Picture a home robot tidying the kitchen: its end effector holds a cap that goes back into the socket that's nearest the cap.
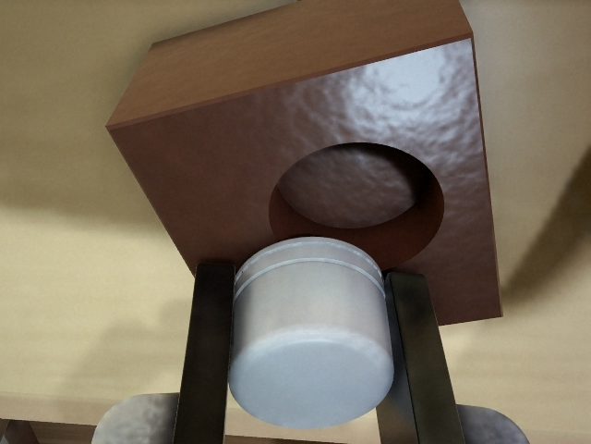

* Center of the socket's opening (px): [355, 215]
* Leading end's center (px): [307, 292]
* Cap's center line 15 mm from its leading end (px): [311, 350]
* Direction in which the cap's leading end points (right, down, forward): [-0.03, -0.63, 0.78]
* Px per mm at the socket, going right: 5.4
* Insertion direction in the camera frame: [0.05, -0.65, 0.76]
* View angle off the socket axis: 40°
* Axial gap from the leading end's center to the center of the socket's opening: 1.5 mm
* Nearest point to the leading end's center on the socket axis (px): [355, 220]
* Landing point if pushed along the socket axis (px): [307, 286]
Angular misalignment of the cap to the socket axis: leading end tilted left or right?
Left
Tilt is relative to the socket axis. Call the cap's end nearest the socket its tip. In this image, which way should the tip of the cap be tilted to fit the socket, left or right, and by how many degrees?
Right, 5 degrees
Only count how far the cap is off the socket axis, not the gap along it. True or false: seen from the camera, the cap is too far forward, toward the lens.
False
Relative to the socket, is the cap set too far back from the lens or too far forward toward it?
Too far back from the lens, 19.6 mm.
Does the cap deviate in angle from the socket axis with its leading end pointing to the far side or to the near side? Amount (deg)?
2° to the far side
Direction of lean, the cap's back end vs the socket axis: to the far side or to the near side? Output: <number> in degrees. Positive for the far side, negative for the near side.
-2
